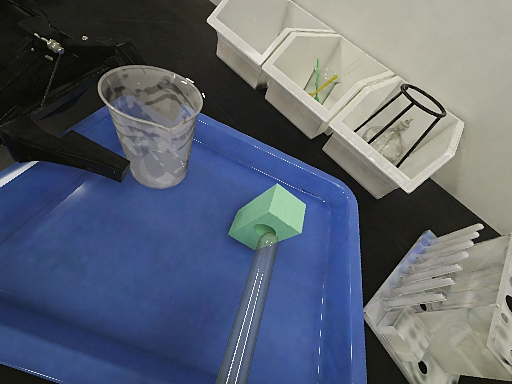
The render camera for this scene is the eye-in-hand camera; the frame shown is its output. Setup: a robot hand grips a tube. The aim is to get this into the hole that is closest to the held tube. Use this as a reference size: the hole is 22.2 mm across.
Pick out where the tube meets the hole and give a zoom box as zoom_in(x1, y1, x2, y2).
zoom_in(240, 180, 340, 280)
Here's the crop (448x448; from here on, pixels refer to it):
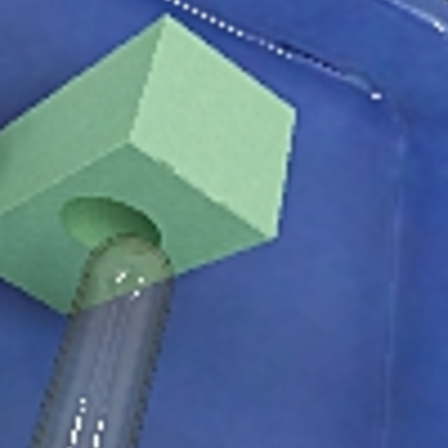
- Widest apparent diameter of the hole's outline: 105 px
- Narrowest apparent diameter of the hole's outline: 52 px
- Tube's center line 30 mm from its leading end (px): (102, 377)
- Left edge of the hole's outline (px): (59, 212)
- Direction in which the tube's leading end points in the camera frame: [0.27, -0.73, 0.63]
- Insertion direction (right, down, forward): [0.28, -0.73, 0.63]
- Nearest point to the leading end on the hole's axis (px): (108, 231)
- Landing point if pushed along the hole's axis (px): (139, 237)
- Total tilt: 0°
